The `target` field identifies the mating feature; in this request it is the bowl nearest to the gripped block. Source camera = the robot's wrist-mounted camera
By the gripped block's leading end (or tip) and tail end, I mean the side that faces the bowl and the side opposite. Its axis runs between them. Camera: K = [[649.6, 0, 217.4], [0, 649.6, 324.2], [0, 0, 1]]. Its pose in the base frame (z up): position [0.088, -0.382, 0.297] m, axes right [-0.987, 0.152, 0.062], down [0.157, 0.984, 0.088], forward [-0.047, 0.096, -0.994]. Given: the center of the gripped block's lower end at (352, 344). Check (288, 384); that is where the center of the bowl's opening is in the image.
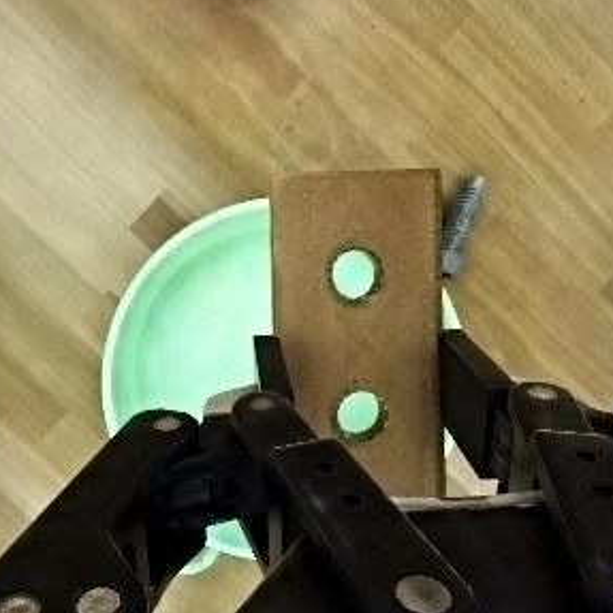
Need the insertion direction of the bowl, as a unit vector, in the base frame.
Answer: [0.00, 0.00, -1.00]
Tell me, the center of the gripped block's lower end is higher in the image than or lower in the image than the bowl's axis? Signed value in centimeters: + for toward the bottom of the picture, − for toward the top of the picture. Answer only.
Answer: -2.8
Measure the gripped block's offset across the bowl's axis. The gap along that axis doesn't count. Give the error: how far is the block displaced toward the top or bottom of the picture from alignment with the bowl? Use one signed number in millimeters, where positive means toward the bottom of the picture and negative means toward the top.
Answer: -28 mm
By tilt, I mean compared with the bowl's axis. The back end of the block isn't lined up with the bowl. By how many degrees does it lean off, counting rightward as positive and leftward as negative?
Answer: -4°
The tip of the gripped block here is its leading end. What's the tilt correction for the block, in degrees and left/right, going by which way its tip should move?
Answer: 4° left
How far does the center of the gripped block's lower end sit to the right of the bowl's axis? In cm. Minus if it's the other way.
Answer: 0.1
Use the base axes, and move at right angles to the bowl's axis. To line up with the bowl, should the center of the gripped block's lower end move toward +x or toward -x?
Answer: +x
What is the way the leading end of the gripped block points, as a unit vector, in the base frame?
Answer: [-0.07, 0.05, -1.00]
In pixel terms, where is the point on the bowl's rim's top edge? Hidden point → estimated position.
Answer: (289, 205)
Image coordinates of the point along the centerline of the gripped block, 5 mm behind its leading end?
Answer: (356, 345)
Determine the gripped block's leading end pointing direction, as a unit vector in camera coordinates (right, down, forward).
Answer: [0.01, -0.05, 1.00]
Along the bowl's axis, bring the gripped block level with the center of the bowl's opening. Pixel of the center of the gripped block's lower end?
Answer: (290, 317)
